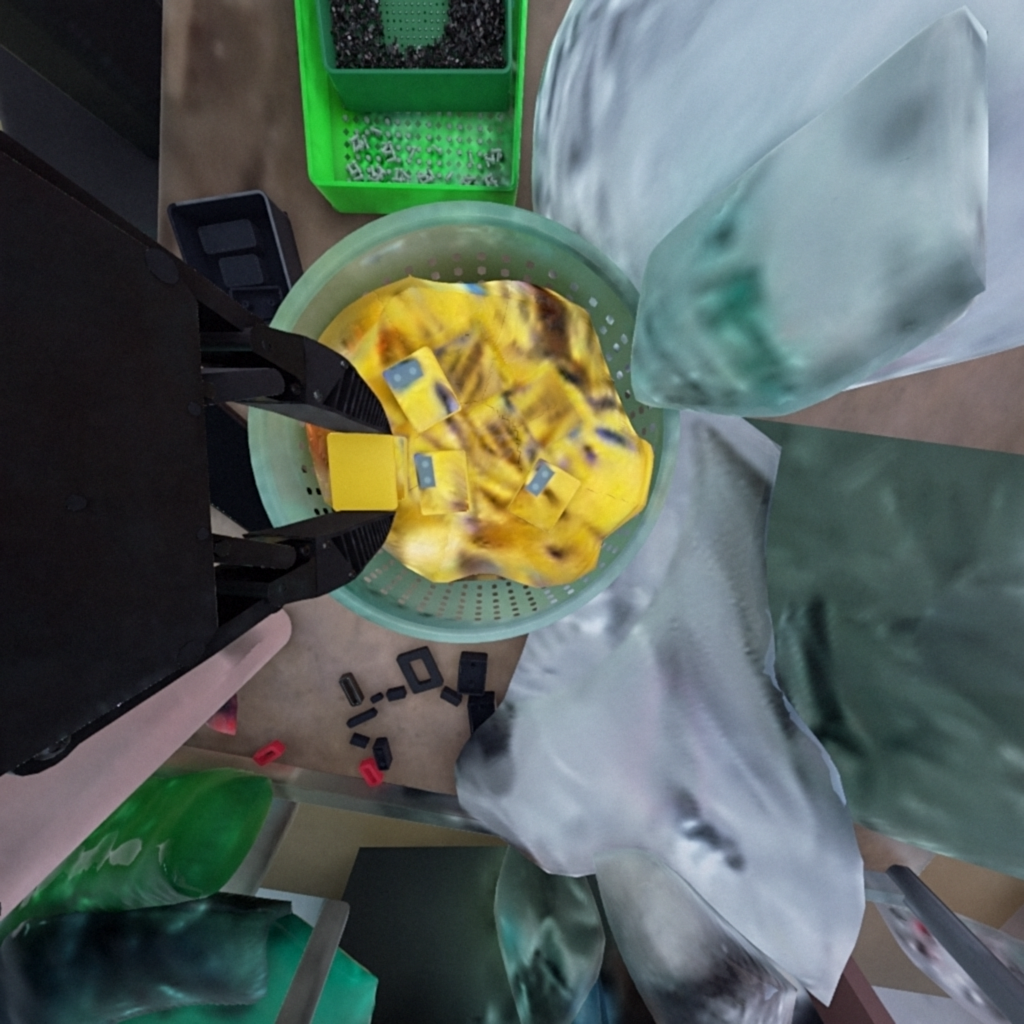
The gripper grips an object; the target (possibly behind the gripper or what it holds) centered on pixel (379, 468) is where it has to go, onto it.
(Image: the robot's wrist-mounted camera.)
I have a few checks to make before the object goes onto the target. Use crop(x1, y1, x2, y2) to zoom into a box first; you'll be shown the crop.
crop(310, 400, 450, 540)
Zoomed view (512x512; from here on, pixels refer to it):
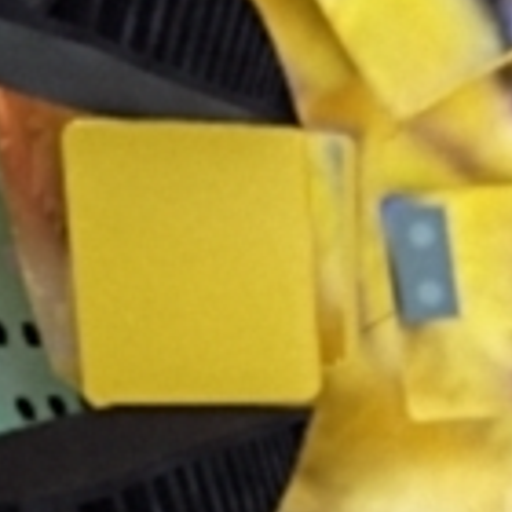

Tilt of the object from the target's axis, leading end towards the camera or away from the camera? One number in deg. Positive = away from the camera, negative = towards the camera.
9

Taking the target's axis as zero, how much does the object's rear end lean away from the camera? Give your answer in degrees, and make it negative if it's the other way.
-9

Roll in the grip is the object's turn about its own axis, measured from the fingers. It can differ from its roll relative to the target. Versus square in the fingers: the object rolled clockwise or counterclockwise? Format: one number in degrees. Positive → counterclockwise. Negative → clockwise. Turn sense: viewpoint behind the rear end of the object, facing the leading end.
2

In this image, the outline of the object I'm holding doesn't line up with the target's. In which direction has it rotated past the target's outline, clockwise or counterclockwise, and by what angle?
Counterclockwise, 4°.

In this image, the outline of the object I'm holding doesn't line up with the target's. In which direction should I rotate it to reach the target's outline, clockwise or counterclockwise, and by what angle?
Clockwise, 4°.

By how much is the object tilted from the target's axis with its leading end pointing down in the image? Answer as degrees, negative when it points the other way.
4

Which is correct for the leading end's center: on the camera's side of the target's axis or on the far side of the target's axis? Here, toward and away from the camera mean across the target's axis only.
Camera's side
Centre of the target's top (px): (252, 249)
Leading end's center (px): (204, 264)
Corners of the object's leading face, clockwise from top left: (76, 125), (308, 126), (324, 395), (100, 401)
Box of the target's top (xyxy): [152, 123, 348, 369]
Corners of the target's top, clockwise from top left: (152, 123), (345, 137), (348, 369), (163, 357)
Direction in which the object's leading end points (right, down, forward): [-0.14, -0.14, 0.98]
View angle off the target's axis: 22°
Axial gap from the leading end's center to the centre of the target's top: 28.3 mm
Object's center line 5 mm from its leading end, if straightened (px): (189, 268)
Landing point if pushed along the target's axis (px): (273, 243)
